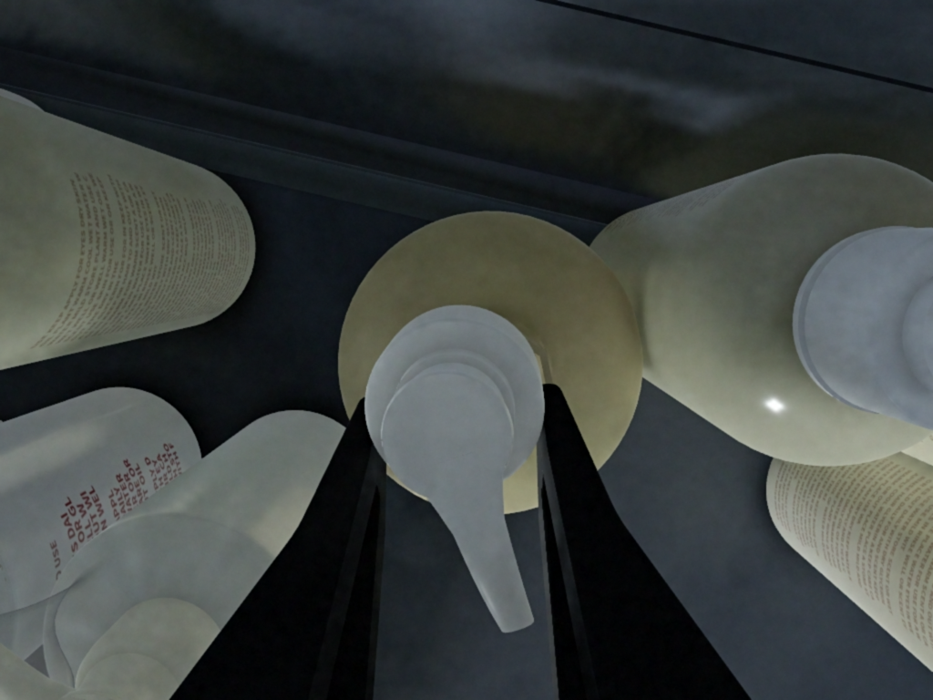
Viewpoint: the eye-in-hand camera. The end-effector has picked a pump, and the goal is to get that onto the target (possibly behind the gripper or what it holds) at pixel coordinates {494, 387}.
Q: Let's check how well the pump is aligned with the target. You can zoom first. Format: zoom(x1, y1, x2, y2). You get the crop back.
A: zoom(280, 220, 570, 510)
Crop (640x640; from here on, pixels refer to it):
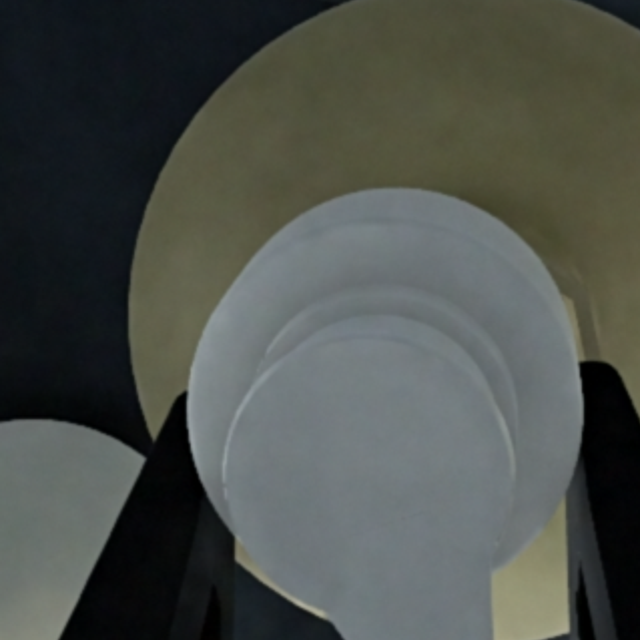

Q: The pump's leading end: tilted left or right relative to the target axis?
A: Right

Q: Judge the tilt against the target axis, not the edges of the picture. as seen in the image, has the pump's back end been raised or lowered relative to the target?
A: it's been lowered.

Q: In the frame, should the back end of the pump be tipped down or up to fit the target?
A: up

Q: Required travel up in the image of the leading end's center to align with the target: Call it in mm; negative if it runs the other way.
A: -2
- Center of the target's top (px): (472, 368)
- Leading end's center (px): (396, 365)
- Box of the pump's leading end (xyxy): [219, 188, 574, 538]
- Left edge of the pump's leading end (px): (219, 364)
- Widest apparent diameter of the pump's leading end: 356 px
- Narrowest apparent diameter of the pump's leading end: 348 px
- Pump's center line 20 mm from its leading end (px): (384, 415)

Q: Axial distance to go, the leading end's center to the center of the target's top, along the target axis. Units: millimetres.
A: Can't tell exactly when looking along the axis: probably 4 to 21 mm. A side view would settle it.
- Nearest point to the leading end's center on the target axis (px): (474, 386)
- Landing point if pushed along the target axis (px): (398, 349)
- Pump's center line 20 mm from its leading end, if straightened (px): (391, 405)
